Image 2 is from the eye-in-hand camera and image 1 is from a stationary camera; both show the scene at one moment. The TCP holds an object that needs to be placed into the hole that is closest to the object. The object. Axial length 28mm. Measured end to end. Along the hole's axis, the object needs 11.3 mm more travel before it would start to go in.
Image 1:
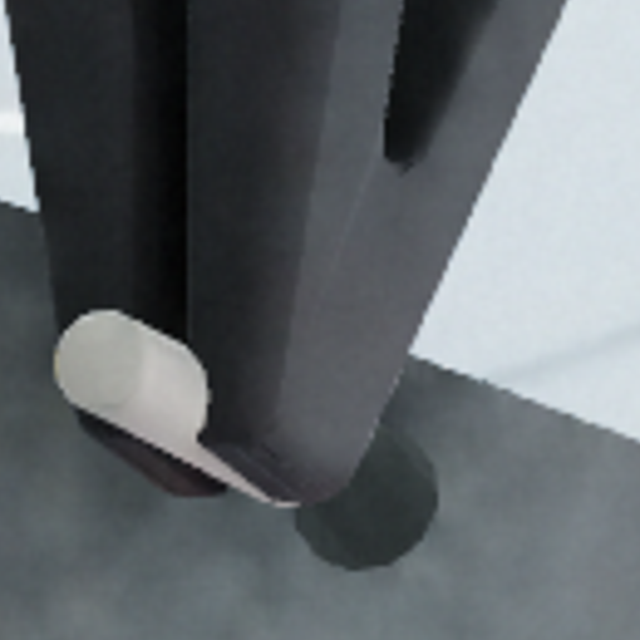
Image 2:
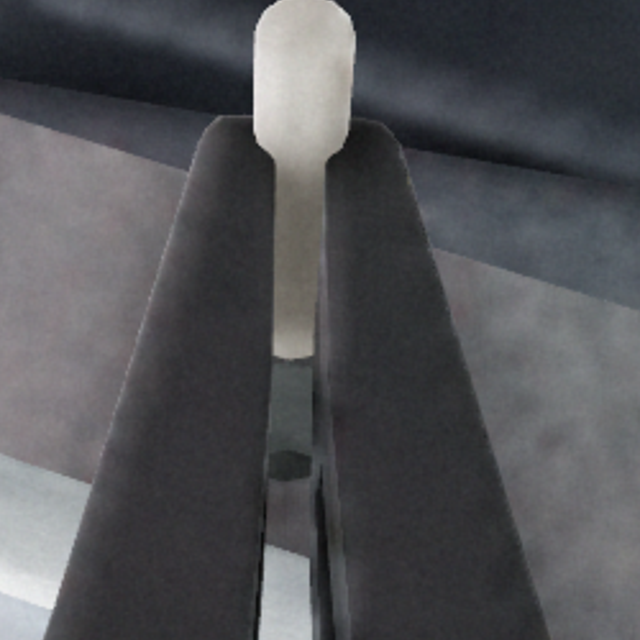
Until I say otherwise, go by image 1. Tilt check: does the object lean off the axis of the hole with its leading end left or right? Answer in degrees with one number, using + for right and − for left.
2
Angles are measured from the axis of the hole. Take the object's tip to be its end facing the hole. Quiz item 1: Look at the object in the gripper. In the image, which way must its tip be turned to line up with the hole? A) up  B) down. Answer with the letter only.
B
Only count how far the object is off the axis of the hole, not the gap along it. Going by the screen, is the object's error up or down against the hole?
The error is down on the screen.
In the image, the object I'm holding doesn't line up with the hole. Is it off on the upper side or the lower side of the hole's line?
lower
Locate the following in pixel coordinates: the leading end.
(292, 460)
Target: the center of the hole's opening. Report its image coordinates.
(365, 497)
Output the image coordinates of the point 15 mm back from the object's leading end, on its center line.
(191, 407)
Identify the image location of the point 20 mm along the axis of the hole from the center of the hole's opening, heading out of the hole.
(248, 372)
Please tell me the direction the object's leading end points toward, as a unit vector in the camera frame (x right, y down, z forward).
[0.30, 0.17, 0.94]
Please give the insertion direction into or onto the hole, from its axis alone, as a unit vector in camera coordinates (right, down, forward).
[0.27, 0.30, 0.91]
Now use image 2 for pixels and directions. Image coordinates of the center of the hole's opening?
(286, 420)
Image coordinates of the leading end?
(291, 325)
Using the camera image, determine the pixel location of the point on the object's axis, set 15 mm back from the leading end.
(298, 180)
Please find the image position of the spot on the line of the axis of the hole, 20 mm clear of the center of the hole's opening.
(287, 294)
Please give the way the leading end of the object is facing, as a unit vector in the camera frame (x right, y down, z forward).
[-0.01, 0.64, 0.77]
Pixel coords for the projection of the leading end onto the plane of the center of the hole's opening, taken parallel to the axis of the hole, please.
(290, 394)
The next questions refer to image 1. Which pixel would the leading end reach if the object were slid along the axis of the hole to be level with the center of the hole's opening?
(356, 529)
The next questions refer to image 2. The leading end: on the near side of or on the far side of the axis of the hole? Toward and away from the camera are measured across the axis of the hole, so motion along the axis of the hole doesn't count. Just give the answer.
far side
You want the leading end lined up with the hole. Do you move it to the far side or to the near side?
near side
